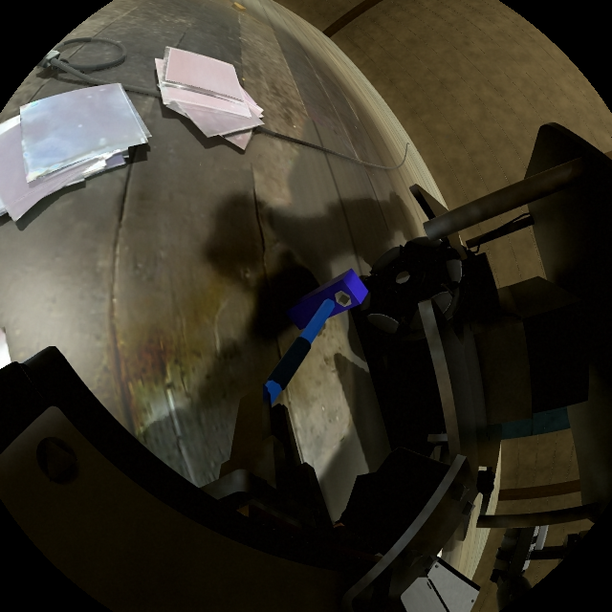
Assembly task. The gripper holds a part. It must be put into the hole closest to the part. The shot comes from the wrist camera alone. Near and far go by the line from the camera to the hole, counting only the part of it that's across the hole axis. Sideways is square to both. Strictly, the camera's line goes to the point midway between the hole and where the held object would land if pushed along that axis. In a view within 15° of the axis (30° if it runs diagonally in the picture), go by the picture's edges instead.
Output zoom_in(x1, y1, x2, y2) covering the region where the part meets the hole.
zoom_in(300, 250, 400, 350)
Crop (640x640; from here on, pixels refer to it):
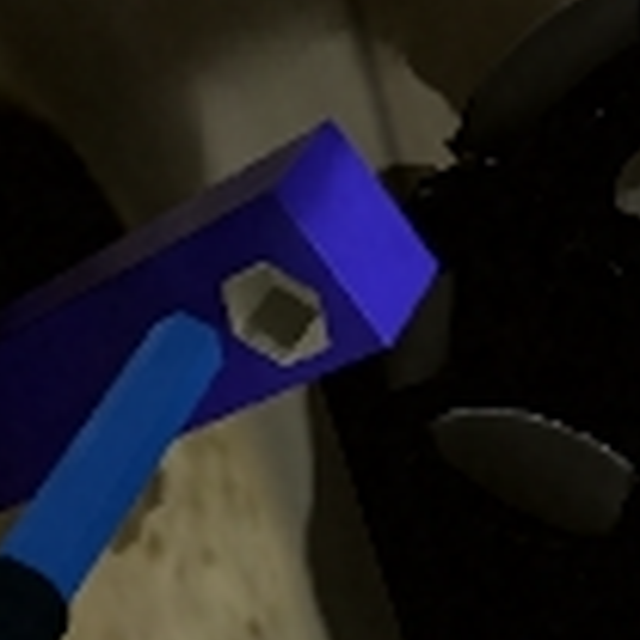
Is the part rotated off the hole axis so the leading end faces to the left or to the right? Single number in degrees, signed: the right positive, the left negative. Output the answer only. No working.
-3.5
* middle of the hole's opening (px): [275, 314]
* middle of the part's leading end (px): [188, 343]
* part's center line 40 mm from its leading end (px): [40, 565]
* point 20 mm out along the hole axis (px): [210, 401]
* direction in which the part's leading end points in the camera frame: [0.45, -0.59, 0.67]
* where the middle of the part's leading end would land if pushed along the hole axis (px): [246, 270]
